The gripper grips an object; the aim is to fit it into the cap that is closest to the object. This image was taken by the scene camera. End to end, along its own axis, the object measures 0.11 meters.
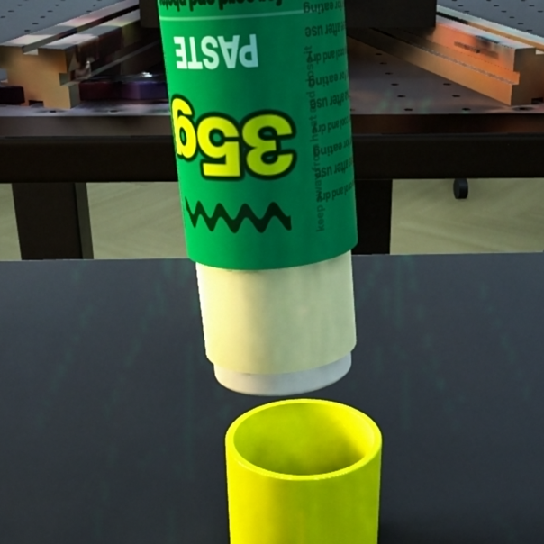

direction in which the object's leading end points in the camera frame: [0.06, 0.93, 0.36]
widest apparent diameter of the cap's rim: 139 px
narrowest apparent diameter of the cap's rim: 72 px
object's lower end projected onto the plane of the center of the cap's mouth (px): (284, 457)

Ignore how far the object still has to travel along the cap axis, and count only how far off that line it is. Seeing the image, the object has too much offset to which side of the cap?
The left
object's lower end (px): (283, 370)

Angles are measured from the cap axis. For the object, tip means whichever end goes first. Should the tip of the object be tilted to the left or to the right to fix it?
The tip should be tilted to the left.
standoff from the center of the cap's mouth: 18.7 mm

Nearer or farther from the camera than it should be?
nearer
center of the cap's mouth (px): (303, 436)

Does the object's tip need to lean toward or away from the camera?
It needs to lean away from the camera.

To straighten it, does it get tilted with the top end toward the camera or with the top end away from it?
Top toward
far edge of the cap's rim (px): (302, 402)
